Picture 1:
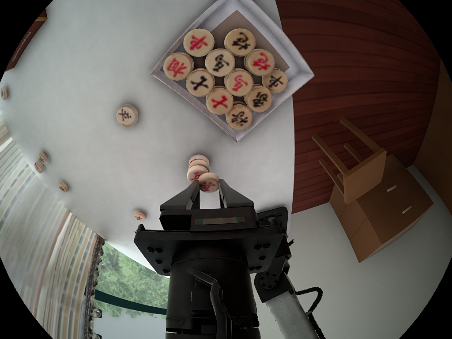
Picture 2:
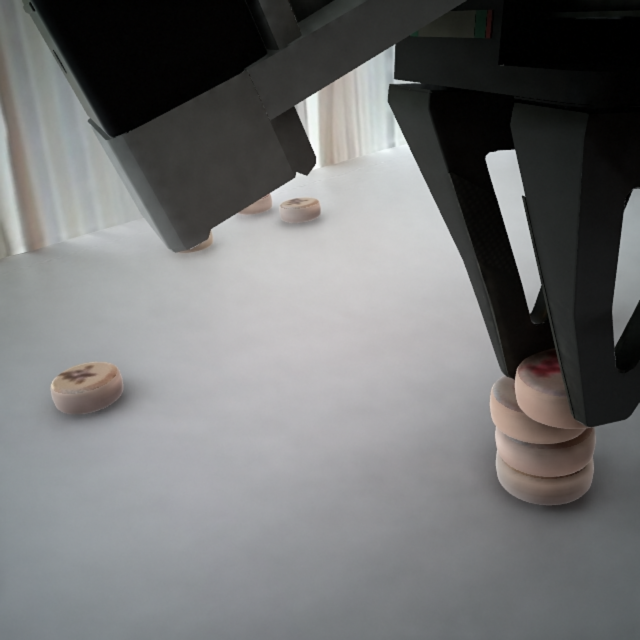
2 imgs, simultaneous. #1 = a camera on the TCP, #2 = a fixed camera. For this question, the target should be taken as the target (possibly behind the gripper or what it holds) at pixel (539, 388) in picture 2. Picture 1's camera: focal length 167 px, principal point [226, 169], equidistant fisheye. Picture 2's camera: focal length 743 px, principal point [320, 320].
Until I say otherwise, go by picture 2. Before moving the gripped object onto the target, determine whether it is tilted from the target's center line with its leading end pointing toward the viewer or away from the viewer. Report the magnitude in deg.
away, 1 degree
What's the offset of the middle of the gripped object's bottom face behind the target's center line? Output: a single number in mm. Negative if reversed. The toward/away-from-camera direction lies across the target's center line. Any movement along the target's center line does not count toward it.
-11.2
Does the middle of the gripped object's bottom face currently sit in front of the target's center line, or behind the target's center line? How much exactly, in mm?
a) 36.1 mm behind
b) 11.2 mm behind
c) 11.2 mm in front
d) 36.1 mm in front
c
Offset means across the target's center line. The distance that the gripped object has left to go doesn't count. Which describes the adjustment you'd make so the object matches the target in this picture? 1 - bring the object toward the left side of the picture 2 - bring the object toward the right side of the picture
1
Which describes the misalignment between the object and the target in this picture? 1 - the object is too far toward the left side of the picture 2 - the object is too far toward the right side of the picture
2
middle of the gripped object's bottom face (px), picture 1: [209, 180]
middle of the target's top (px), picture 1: [197, 178]
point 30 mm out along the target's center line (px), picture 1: [196, 197]
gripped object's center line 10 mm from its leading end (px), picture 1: [209, 186]
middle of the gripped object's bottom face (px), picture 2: [569, 403]
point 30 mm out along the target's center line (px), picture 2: [540, 286]
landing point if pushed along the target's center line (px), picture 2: [569, 412]
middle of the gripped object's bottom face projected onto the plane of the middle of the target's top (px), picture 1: [209, 178]
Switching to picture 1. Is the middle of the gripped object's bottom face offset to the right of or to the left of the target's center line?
right
